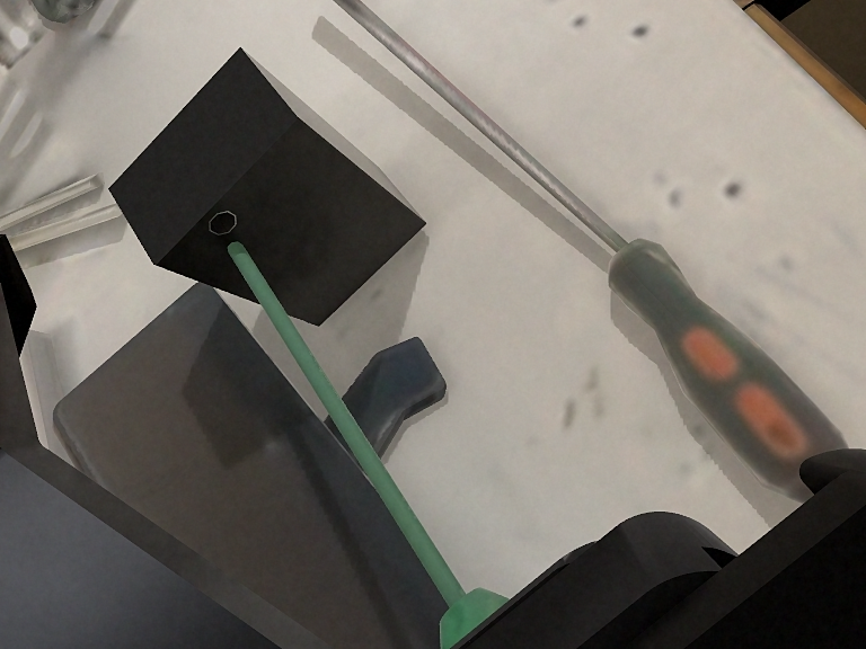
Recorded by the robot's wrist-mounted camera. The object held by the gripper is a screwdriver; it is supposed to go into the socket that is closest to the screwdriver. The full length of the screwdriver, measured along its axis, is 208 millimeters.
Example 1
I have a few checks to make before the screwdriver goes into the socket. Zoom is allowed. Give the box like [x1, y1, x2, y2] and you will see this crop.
[160, 160, 310, 310]
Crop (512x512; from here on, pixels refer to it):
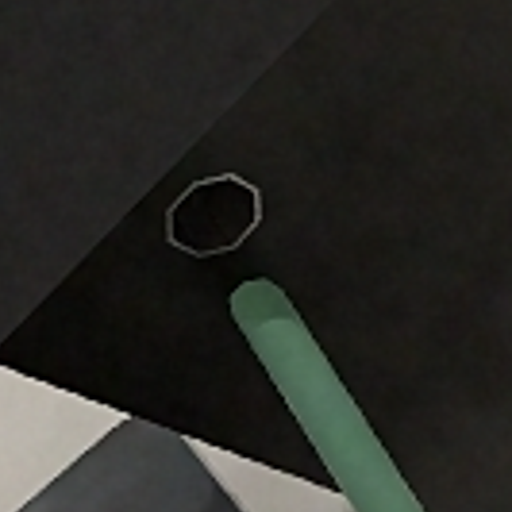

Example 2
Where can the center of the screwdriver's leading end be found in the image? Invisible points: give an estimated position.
(257, 300)

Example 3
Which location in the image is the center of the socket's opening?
(215, 216)

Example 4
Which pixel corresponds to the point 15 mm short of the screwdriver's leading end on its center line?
(322, 404)

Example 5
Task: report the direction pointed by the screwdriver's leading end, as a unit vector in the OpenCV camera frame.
[-0.52, -0.64, 0.57]

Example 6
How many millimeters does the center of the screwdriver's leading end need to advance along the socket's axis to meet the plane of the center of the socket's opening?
2 mm

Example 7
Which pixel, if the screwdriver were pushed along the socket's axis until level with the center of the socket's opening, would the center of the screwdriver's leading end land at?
(246, 284)

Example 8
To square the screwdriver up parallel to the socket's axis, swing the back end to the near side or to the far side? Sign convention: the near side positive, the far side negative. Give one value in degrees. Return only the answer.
-11

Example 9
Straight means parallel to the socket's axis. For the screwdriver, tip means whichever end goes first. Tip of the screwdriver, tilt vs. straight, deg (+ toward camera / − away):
-11°

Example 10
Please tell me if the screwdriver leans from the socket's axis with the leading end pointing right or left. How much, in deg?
1° right

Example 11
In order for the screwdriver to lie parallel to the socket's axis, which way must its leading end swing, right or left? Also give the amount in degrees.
1° left

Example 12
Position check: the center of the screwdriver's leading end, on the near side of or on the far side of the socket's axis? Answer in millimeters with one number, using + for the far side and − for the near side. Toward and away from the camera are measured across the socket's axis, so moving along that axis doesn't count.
10

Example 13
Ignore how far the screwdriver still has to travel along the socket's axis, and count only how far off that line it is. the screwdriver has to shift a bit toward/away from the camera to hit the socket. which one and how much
toward, 10 mm
